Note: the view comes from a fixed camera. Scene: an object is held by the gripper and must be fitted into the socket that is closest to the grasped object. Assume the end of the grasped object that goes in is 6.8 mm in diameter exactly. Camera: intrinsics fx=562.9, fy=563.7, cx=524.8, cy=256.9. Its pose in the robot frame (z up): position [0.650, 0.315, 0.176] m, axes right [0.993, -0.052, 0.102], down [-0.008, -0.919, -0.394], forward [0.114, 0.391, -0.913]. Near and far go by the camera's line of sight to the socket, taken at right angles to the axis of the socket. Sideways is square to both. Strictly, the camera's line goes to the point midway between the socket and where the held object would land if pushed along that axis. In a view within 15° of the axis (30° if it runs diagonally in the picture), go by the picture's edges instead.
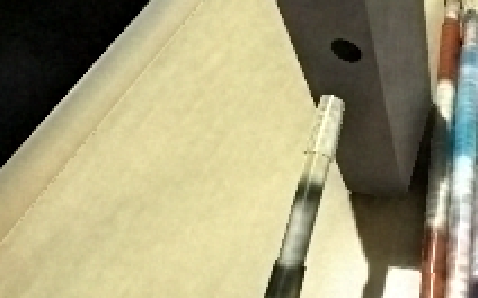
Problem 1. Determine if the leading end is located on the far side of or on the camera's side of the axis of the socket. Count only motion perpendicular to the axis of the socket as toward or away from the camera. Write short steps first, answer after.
Leading end at (333, 98), socket at (346, 50)
Gap along the axis ≈ 7.3 mm
Pushed straight in, it lands at (342, 75)
Its miss has a component of 24.1 px away from the camera
Scale that way ≈ 2.55 px/mm
Offset = 24.1 / 2.55 = 9.5 mm
Answer: Far side
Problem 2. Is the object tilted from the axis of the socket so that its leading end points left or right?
Left
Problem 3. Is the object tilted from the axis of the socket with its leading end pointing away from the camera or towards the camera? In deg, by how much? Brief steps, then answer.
If it were straight, the object would be seen about 56° from end-on
It's seen about 68° from end-on
Its rear end leans 68 - 56 = 12° away from the camera, so its leading end points towards the camera
Answer: 12 deg towards
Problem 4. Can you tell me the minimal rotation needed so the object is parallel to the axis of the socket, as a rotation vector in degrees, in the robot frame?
[-13, 3, 0]
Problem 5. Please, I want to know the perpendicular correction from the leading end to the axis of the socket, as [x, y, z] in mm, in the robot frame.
[2.7, -0.6, 9.1]
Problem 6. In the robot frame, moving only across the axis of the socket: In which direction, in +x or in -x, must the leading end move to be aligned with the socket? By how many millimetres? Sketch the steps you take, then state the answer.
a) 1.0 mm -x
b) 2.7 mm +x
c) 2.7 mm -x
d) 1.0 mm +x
Move right ≈ -1.0 mm, along [0.90, -0.18, -0.39]
Move away from the camera ≈ -9.5 mm, along [-0.38, 0.08, -0.92]
x: -1.0 × 0.9 + -9.5 × -0.38 = 2.7 mm
Answer: b
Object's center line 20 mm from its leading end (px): (313, 175)
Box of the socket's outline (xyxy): [330, 38, 361, 62]
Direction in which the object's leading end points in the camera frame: [0.17, -0.97, 0.19]
